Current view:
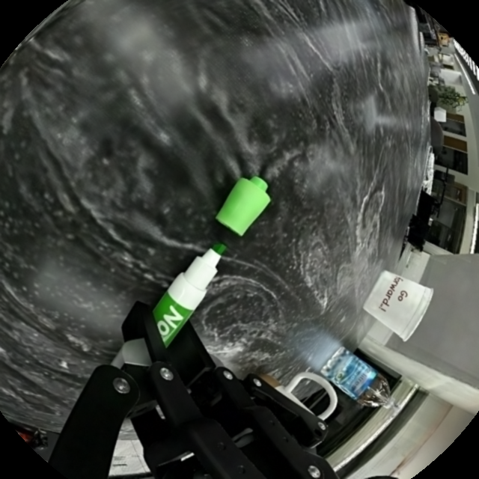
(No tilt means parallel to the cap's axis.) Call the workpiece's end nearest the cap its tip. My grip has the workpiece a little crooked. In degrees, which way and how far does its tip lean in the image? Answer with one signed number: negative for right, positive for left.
-2°
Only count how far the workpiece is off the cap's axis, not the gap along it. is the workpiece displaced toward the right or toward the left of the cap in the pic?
toward the right
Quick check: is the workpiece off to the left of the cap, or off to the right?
It's off to the right.
